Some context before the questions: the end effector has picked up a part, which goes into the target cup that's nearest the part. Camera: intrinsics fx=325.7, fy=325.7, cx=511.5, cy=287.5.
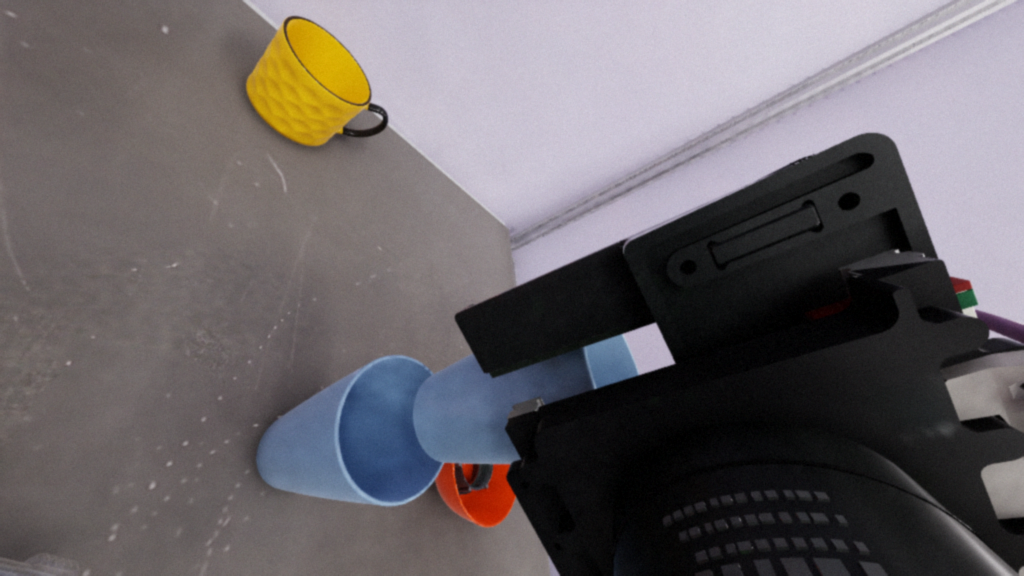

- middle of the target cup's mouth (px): (403, 423)
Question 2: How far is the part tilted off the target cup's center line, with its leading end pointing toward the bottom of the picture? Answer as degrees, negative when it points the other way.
1
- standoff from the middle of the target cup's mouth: 15.3 mm
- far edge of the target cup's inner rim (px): (448, 412)
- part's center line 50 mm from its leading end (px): (507, 399)
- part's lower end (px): (446, 415)
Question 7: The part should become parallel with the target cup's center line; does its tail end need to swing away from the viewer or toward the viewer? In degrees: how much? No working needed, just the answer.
away, 1 deg
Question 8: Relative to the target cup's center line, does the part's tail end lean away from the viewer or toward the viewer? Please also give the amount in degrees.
toward, 1 deg
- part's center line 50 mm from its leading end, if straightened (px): (508, 400)
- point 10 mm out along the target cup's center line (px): (414, 420)
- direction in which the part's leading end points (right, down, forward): [-0.81, 0.36, 0.47]
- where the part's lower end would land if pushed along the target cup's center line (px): (429, 419)
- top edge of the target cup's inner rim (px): (396, 357)
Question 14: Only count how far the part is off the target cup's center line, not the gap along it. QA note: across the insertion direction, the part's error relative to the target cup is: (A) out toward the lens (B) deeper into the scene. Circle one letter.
B
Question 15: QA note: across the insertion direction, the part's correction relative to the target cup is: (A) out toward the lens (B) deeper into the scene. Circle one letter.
A
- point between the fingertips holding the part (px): (600, 366)
